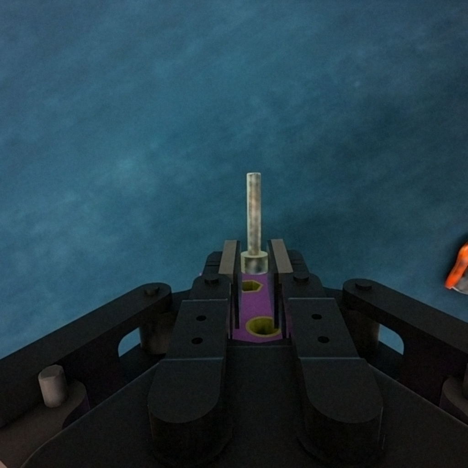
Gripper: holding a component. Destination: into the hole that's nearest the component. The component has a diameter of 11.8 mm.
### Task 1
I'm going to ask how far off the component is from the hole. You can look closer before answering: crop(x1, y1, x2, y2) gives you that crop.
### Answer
crop(80, 140, 340, 400)
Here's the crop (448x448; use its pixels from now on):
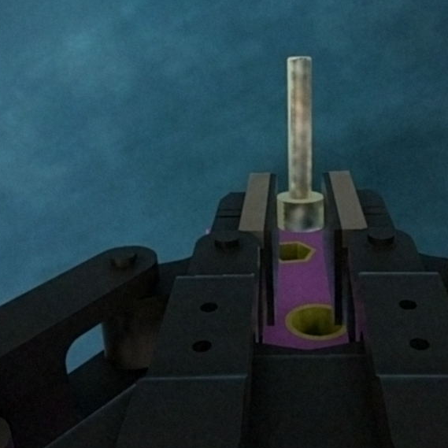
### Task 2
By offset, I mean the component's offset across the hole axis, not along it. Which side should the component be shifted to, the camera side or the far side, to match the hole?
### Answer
The far side, 5.2 mm.
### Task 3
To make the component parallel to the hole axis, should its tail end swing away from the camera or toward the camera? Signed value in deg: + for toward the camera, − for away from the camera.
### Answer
+6
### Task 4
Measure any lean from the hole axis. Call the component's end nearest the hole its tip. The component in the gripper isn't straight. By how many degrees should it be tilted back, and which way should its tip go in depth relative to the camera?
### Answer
6°, tip away from the camera
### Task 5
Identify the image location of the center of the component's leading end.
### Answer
[300, 225]
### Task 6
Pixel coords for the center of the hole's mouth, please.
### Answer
[317, 321]
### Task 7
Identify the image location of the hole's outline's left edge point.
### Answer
[291, 320]
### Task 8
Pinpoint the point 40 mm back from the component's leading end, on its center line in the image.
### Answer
[299, 64]
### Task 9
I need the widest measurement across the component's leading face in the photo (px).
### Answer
47 px
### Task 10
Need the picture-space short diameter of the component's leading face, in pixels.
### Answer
14 px
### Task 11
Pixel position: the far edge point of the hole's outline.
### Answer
[317, 307]
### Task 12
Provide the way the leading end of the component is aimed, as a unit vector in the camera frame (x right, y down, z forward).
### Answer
[0.02, 0.98, 0.20]
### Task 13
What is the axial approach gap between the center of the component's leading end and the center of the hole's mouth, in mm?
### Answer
30.8 mm
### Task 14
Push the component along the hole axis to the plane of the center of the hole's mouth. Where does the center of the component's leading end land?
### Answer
[300, 331]
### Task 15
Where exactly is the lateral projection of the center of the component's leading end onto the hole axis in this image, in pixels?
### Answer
[317, 217]
